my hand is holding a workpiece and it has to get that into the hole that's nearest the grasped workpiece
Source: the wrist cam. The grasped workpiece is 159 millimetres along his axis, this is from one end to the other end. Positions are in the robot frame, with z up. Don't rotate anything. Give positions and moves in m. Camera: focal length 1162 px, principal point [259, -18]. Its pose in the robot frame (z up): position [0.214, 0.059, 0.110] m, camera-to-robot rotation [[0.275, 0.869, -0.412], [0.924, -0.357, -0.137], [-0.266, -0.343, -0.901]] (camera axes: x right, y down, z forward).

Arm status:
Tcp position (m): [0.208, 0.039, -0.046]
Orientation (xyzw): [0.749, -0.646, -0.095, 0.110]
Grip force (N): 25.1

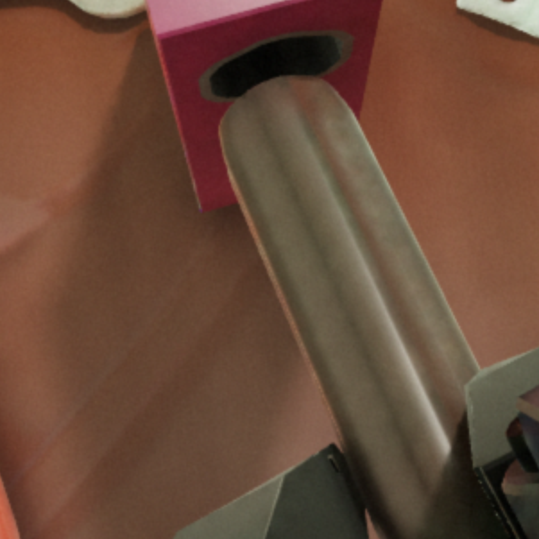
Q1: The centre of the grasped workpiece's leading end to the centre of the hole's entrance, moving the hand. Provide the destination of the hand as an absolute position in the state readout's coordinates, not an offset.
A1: [0.202, 0.041, -0.049]
